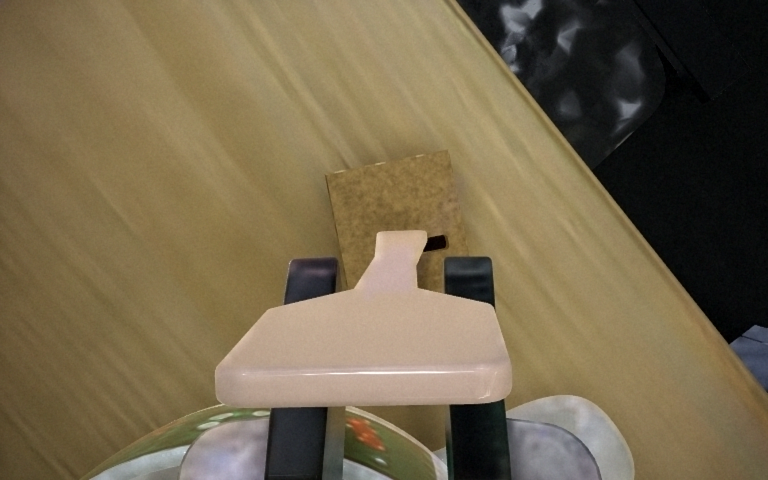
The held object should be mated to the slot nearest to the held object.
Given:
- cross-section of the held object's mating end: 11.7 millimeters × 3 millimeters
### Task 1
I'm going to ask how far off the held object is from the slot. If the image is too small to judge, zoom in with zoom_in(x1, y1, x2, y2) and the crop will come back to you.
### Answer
zoom_in(320, 150, 510, 340)
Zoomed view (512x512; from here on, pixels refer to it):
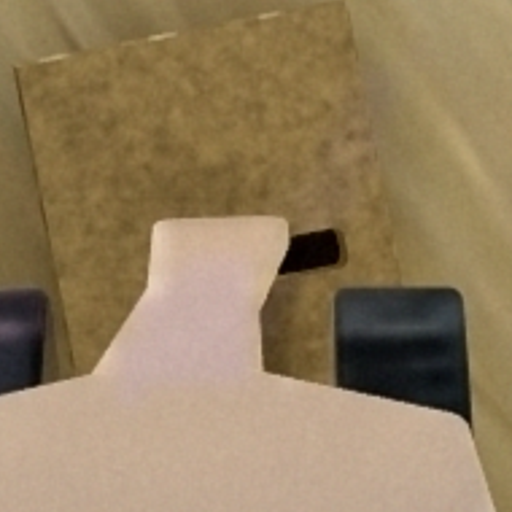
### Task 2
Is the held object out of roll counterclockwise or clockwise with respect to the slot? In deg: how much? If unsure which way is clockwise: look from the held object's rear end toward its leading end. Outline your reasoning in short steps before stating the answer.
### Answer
Across its leading end, its midline runs from (160, 235) to (283, 232)
Matched to the slot, that would run from (161, 245) to (281, 222)
So it's rolled about 10° clockwise
=> 10 degrees clockwise
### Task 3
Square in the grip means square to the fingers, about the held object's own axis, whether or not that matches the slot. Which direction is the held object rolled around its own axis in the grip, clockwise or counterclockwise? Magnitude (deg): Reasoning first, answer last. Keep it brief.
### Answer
Across its leading end, its midline runs from (160, 235) to (283, 232)
Square in the fingers, that would run from (159, 234) to (283, 232)
So it's rolled about 1° counterclockwise
=> 1 degree counterclockwise
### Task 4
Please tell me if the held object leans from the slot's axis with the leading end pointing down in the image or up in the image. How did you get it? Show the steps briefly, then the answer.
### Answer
Leading end at (221, 233)
50 mm back along its center line: (206, 288)
If it were straight, that would be at (215, 237)
The difference has a component of 50.9 px down in the image
At about 14.93 px/mm, that's 50.9 / 14.93 = 3.4 mm
Its rear end leans asin(3.4 / 50) = 4° that way, so its leading end points up in the image
=> up
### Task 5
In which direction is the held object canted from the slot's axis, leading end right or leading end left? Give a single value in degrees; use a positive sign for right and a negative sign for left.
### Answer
1
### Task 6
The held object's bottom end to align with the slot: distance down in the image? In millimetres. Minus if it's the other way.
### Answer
2.3
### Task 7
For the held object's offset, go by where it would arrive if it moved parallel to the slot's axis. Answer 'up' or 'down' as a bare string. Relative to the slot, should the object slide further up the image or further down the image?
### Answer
down
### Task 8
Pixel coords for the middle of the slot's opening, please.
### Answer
(278, 259)
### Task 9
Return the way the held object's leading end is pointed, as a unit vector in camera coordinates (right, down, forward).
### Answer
[0.04, -0.08, 1.00]
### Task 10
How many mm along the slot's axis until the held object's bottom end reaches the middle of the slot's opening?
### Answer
Hard to tell from nearly end-on: roughly 0 to 21 mm. A side view would settle it.
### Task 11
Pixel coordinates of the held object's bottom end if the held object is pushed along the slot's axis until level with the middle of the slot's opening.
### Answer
(221, 233)
